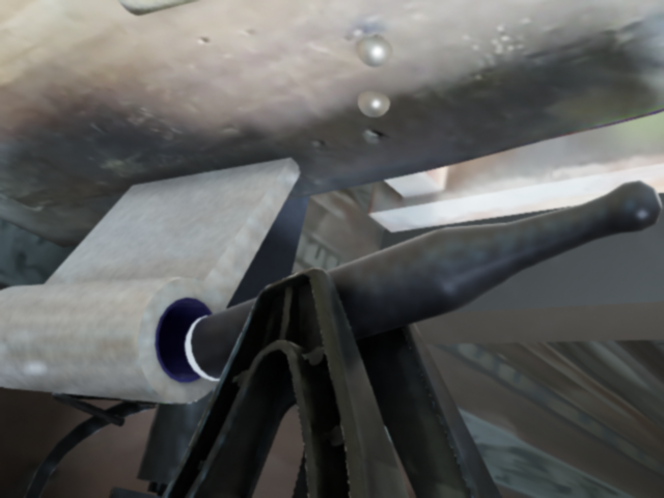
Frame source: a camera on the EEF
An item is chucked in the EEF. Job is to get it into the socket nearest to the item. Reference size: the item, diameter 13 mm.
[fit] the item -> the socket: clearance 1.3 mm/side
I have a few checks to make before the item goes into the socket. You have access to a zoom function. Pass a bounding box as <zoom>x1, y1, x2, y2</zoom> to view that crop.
<zoom>150, 210, 430, 490</zoom>
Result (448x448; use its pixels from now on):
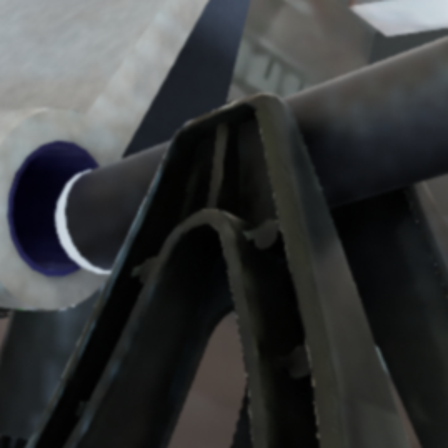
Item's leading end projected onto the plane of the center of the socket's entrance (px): (62, 225)
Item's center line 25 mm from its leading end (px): (232, 177)
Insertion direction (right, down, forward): [-0.81, 0.06, 0.58]
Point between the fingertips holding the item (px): (301, 143)
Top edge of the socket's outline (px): (63, 146)
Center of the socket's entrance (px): (60, 208)
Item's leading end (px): (87, 225)
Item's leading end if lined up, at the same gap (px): (84, 208)

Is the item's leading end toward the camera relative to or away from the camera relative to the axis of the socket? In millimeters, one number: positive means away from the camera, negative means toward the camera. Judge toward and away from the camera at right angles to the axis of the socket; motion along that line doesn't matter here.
0.6
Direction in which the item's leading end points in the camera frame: [-0.75, 0.30, 0.58]
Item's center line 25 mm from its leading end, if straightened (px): (244, 230)

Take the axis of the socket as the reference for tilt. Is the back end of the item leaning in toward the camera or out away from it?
toward
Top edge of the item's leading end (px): (82, 178)
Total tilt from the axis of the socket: 14°
